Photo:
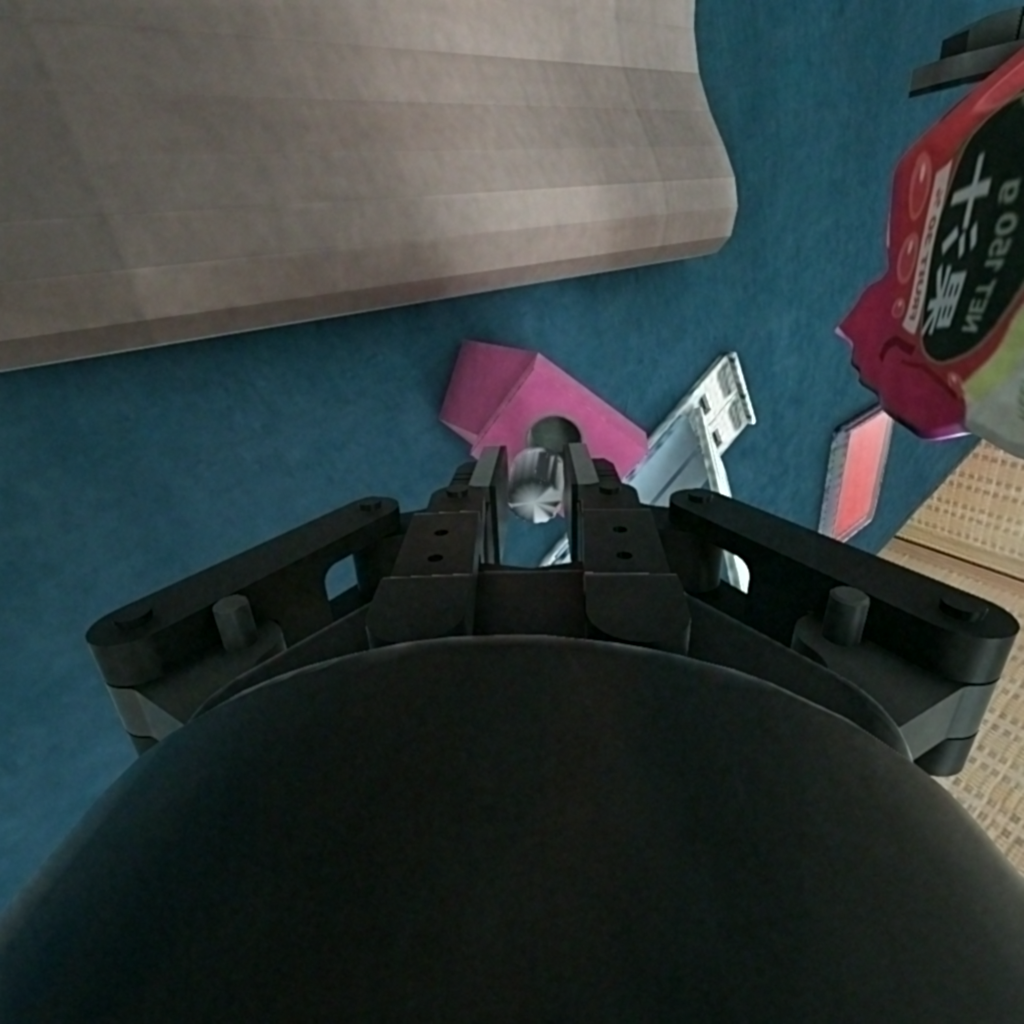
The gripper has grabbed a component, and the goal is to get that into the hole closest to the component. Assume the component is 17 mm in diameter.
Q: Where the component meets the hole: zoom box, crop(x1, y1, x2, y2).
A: crop(460, 370, 610, 520)
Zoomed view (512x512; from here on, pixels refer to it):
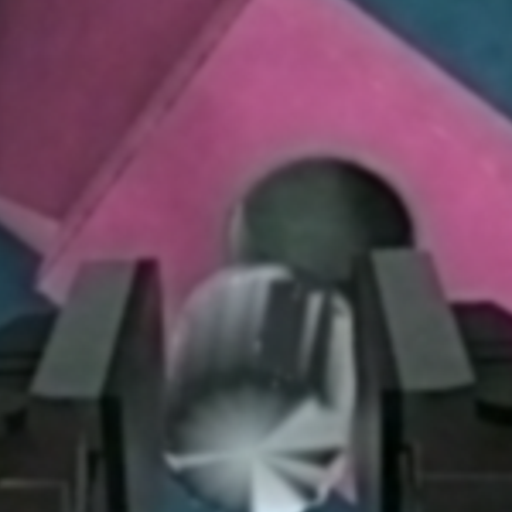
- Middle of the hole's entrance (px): (322, 243)
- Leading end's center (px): (269, 344)
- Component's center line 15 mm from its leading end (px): (255, 432)
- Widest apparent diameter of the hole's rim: 185 px
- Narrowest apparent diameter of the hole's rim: 167 px
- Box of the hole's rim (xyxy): [231, 157, 415, 325]
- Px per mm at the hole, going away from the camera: 8.7
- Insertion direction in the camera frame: [0.13, -0.54, 0.83]
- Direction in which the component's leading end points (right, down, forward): [0.12, -0.56, 0.82]
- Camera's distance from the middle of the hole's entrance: 19.3 cm
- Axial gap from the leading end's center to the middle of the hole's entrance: 28 mm
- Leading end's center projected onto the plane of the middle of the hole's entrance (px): (293, 215)
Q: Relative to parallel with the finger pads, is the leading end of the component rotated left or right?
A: Right
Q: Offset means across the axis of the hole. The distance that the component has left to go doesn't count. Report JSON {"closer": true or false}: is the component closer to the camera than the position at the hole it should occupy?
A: {"closer": true}
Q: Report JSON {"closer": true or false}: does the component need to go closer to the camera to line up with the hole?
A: {"closer": false}
